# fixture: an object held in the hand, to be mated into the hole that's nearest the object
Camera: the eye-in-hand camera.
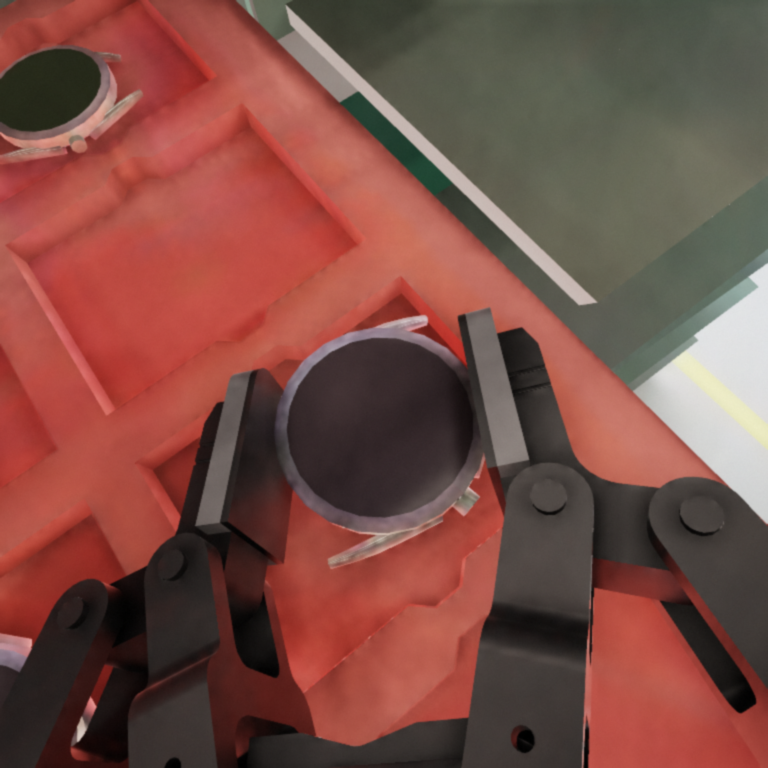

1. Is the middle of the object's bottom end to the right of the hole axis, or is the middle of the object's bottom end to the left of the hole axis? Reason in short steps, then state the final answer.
Bottom at (382, 434), hole at (349, 464)
Gap along the axis ≈ 17.5 mm
Pushed straight in, it lands at (386, 451)
Its miss has a component of 37.1 px to the right
Scale that way ≈ 3.79 px/mm
Offset = 37.1 / 3.79 = 9.8 mm
Answer: Right
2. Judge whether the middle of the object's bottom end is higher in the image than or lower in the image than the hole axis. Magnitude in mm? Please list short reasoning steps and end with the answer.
Bottom at (382, 434), hole at (349, 464)
Gap along the axis ≈ 17.5 mm
Pushed straight in, it lands at (386, 451)
Its miss has a component of 12.5 px toward the top of the picture
Scale that way ≈ 3.75 px/mm
Offset = 12.5 / 3.75 = 3.3 mm
Answer: 3.3 mm higher
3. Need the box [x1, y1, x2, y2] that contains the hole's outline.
[126, 265, 588, 729]
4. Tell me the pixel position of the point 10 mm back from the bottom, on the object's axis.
(379, 422)
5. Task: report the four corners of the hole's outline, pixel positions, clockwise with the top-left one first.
(126, 450), (392, 265), (588, 479), (291, 729)
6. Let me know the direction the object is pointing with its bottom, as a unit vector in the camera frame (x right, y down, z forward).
[0.06, 0.35, 0.93]
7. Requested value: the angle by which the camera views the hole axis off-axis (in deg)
13
